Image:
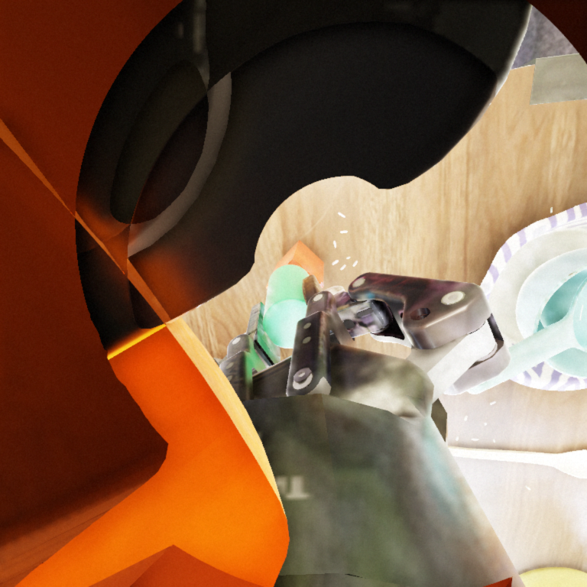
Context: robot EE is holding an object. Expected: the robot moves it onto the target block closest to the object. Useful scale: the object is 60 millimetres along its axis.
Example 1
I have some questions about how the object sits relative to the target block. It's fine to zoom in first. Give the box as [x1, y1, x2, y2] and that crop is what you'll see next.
[230, 210, 370, 350]
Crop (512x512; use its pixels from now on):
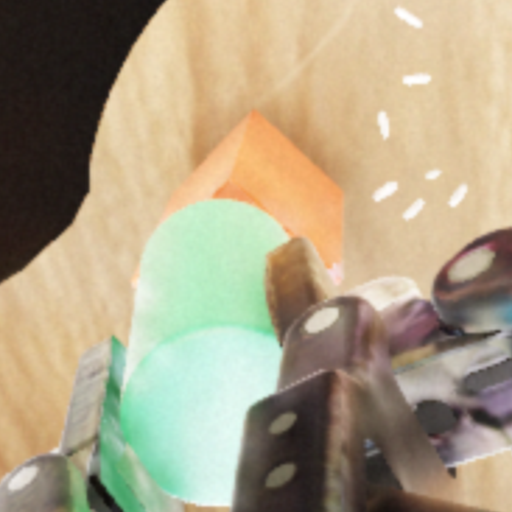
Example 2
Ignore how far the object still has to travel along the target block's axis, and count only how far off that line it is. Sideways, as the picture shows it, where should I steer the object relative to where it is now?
Further right
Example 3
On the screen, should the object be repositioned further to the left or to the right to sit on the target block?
It should be repositioned further to the right.
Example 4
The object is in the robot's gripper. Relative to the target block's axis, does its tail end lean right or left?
right
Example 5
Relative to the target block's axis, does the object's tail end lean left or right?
right
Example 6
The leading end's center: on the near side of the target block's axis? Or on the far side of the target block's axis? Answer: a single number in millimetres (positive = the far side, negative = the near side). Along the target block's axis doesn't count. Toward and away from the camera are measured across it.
-3
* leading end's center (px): (218, 272)
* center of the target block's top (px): (235, 282)
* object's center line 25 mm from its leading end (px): (222, 326)
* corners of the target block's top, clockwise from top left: (230, 176), (344, 281), (239, 381), (127, 283)
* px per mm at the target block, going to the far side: 5.0
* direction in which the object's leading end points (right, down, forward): [-0.03, -0.38, 0.92]
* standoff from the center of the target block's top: 4 mm
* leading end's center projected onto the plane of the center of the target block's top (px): (220, 265)
